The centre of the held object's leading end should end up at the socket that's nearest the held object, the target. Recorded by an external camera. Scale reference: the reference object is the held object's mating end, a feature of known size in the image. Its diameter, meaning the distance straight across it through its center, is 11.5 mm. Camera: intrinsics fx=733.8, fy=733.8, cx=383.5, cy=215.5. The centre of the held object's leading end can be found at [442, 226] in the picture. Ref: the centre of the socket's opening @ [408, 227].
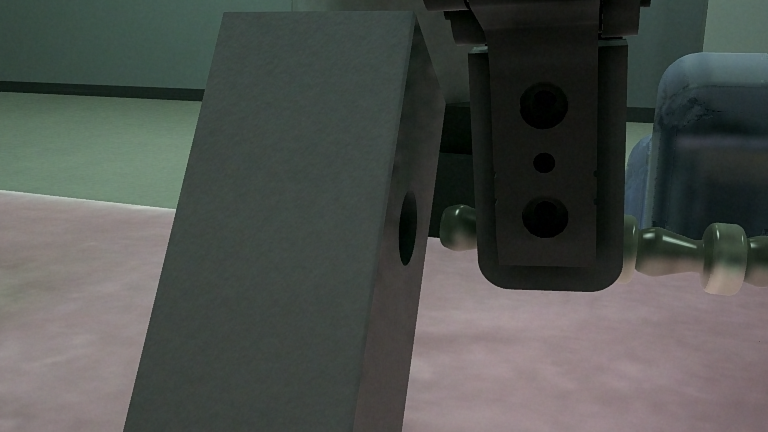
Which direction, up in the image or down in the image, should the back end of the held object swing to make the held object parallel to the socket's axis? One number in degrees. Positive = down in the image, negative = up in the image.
-2
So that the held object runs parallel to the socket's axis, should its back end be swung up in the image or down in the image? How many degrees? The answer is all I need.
Up, 2 degrees
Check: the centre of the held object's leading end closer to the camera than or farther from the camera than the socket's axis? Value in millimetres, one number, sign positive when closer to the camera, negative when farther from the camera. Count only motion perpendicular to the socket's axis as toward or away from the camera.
-1.8
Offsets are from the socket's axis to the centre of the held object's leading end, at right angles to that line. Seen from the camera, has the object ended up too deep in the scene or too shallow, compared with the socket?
Too deep
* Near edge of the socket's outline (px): [399, 227]
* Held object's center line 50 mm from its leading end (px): [751, 258]
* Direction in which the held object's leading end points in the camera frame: [-0.97, -0.10, 0.24]
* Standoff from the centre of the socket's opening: 5.6 mm
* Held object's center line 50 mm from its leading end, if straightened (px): [753, 248]
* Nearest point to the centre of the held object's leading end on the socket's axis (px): [439, 229]
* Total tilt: 2 degrees
